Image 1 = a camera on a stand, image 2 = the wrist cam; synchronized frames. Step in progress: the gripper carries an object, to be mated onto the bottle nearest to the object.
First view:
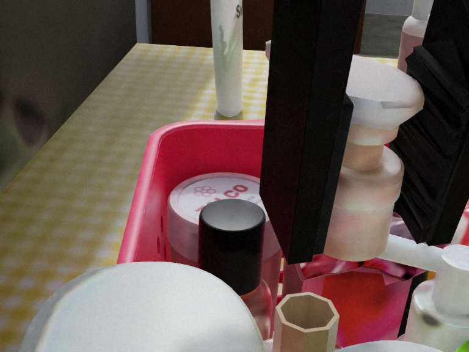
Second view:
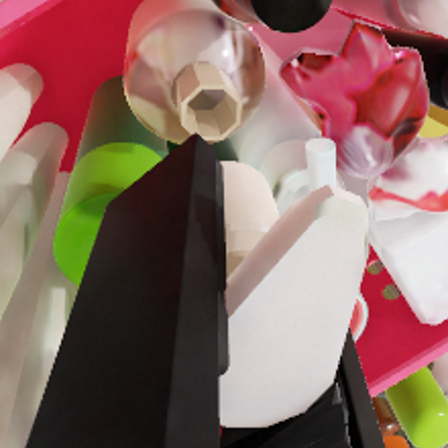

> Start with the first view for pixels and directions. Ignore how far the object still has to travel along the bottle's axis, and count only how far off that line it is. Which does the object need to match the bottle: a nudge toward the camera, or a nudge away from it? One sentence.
It needs a nudge away from the camera.
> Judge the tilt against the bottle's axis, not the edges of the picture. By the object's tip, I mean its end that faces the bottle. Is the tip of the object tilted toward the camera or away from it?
away
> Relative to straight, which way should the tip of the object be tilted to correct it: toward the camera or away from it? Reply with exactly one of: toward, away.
toward
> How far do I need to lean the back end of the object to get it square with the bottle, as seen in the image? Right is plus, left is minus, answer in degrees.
-3°
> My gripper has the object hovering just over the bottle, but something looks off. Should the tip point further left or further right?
Further right.
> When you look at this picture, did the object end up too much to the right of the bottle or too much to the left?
right
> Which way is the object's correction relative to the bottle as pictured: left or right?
Left
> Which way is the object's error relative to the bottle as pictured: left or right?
Right
